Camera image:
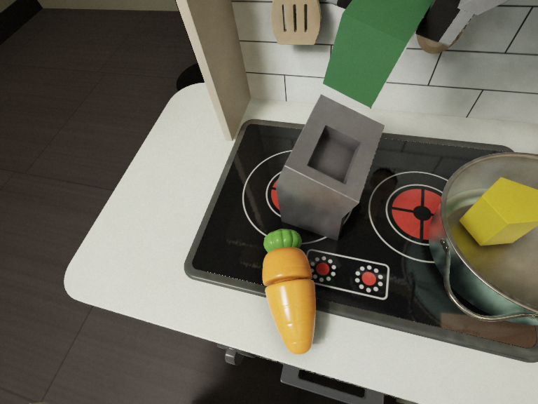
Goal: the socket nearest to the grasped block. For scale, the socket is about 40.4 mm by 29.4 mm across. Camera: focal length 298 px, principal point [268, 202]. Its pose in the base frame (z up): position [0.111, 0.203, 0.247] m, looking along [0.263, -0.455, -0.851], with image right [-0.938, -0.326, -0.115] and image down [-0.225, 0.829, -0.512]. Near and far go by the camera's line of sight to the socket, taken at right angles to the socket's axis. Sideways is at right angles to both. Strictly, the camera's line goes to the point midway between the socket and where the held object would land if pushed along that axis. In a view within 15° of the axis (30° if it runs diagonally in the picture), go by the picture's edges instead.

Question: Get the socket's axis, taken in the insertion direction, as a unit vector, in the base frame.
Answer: [0.32, 0.00, -0.95]
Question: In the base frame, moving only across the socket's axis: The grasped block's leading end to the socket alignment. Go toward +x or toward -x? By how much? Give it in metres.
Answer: 0.0125 m -x
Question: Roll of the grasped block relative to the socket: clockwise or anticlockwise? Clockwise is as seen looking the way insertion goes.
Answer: Clockwise
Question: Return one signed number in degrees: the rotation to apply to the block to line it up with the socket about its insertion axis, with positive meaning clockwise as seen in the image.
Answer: -7
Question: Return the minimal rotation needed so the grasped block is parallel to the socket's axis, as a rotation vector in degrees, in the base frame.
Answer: [9, -7, 3]
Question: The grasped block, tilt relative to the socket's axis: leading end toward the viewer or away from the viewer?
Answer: Away
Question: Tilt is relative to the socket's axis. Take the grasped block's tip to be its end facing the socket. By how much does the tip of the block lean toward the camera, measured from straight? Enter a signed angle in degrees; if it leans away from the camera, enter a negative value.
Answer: -11°
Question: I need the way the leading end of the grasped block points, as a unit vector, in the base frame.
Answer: [0.20, -0.16, -0.97]
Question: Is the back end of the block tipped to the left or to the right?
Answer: left
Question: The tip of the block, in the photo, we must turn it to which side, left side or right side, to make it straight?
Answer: left
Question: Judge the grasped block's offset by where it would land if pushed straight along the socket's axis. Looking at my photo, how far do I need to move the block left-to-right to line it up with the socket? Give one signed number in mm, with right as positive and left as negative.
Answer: +12.6 mm
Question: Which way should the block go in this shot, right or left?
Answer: It should go right.
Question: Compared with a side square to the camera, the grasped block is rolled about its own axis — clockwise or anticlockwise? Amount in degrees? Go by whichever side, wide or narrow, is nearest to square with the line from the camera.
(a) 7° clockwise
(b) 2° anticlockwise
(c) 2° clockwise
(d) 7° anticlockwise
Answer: a
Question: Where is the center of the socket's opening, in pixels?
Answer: [335, 153]
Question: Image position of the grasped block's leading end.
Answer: [363, 69]
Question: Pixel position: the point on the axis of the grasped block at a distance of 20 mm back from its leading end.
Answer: [377, 35]
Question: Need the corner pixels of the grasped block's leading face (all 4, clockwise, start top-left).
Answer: [356, 34], [401, 56], [370, 108], [322, 83]
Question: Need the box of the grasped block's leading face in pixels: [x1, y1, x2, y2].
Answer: [322, 34, 401, 108]
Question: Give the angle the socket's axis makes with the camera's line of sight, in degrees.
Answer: 41
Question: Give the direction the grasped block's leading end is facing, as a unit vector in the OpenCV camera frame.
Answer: [-0.02, 0.31, 0.95]
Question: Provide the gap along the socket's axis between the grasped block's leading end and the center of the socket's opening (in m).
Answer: 0.0684
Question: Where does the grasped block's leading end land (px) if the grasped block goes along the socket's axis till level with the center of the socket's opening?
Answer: [317, 148]
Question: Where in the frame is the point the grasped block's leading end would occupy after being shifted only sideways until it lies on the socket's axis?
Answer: [387, 77]
